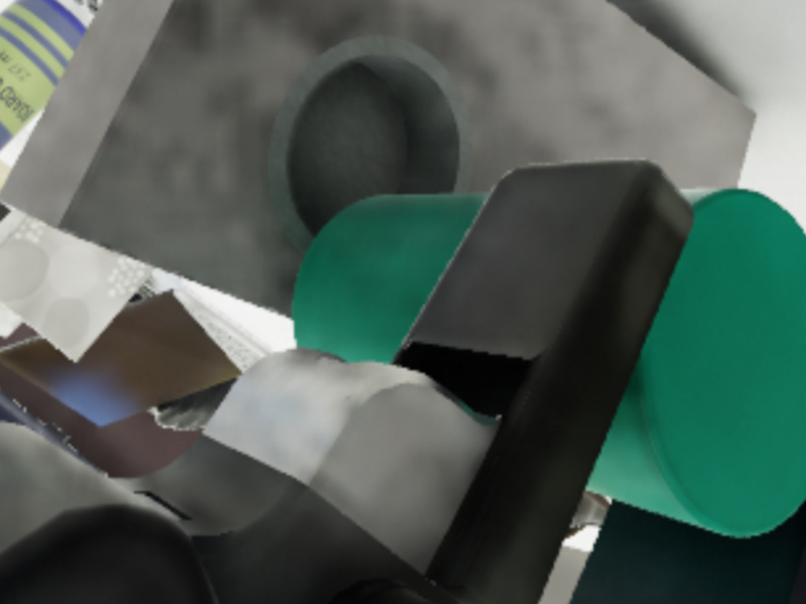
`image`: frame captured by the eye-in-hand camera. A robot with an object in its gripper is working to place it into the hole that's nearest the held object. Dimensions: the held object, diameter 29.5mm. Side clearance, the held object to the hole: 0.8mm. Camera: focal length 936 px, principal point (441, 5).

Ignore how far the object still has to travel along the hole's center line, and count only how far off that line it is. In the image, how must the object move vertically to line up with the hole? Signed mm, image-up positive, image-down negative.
+20.0 mm
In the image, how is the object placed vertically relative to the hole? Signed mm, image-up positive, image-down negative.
-20.0 mm
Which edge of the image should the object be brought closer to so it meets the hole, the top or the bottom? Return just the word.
top
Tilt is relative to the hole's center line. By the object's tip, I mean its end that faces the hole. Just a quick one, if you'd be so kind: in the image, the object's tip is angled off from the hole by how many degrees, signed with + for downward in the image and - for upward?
+6°
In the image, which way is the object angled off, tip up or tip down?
Tip down
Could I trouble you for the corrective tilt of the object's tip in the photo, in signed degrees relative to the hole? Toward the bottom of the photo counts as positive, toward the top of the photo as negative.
-6°
